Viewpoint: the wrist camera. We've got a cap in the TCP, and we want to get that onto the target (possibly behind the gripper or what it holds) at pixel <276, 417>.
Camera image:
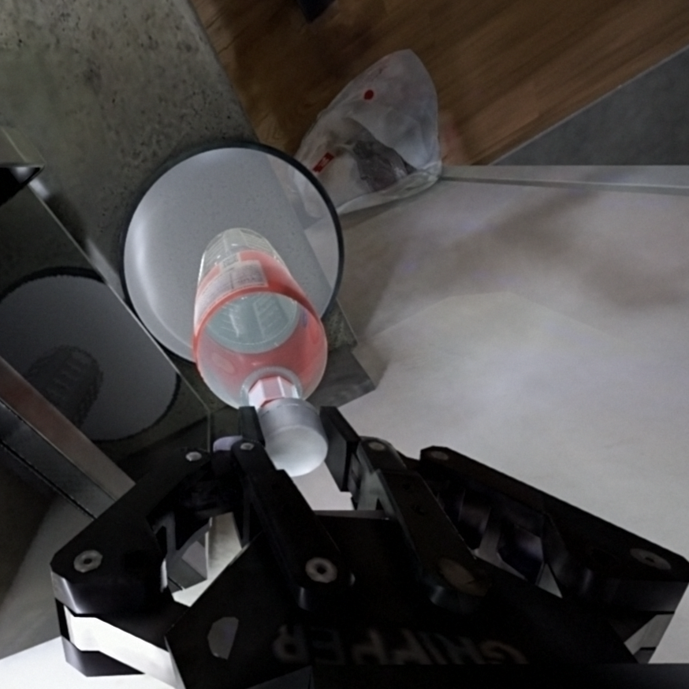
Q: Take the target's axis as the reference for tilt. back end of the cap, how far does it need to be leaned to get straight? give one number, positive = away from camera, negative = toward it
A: -3°

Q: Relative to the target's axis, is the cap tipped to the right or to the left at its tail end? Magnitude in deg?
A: 0°

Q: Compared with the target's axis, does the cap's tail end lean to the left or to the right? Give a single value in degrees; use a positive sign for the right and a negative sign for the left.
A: 0

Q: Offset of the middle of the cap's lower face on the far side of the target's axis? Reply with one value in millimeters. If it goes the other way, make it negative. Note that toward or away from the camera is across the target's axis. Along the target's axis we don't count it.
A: 2.2

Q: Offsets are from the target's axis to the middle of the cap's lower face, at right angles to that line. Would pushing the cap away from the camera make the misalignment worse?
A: Yes

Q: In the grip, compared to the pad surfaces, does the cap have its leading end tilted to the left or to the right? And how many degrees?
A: 1° left

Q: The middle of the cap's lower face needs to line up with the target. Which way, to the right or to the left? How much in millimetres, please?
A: 3.3 mm left

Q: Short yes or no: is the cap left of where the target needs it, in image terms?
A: No
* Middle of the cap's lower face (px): [285, 423]
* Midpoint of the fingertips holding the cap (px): [285, 425]
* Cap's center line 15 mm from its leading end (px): [291, 445]
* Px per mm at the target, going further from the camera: 1.7
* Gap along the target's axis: 3.5 mm
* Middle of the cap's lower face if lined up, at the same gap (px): [277, 421]
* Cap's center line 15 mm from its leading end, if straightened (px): [291, 444]
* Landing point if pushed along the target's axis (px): [284, 419]
